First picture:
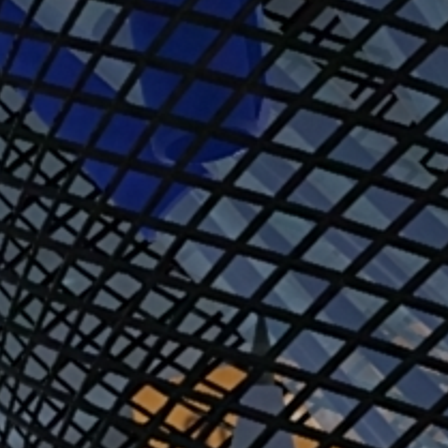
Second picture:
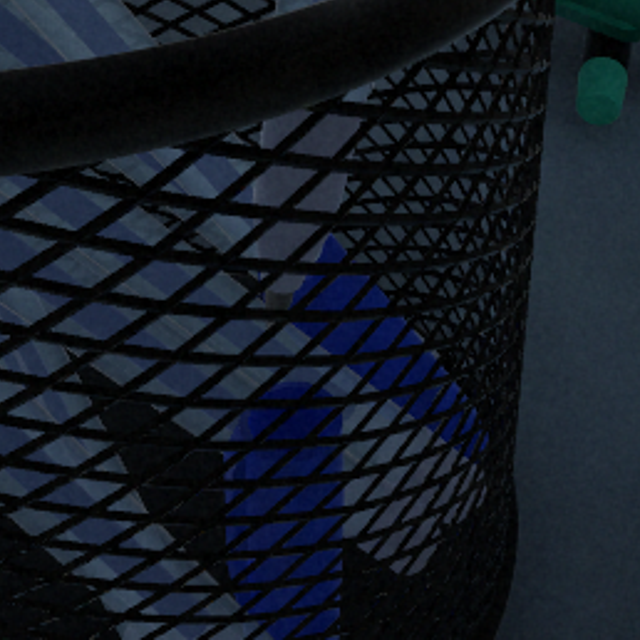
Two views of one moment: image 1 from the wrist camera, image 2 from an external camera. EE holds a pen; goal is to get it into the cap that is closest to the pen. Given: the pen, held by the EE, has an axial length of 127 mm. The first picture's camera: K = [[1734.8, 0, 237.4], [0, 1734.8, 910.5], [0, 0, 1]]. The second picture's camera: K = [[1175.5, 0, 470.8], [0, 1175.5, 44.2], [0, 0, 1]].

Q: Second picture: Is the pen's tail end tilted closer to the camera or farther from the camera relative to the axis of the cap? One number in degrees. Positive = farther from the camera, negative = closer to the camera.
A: 0
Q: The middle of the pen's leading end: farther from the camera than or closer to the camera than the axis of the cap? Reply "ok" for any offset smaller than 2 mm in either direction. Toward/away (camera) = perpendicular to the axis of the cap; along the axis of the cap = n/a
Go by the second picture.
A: closer
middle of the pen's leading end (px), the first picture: (261, 315)
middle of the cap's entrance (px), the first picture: (208, 144)
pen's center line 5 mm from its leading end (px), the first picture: (261, 377)
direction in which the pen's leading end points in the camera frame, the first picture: [-0.01, -1.00, -0.06]
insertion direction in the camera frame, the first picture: [-0.18, -0.98, -0.06]
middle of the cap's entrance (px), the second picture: (290, 419)
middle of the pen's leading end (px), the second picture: (271, 335)
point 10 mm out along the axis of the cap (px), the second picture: (287, 340)
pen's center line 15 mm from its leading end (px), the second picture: (299, 188)
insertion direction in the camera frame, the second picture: [-0.06, 0.85, 0.53]
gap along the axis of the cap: 15.9 mm
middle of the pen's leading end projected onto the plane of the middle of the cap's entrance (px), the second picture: (277, 466)
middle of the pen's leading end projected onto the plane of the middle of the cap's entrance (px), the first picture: (226, 118)
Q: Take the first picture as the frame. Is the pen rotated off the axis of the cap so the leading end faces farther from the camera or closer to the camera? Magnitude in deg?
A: farther, 1°
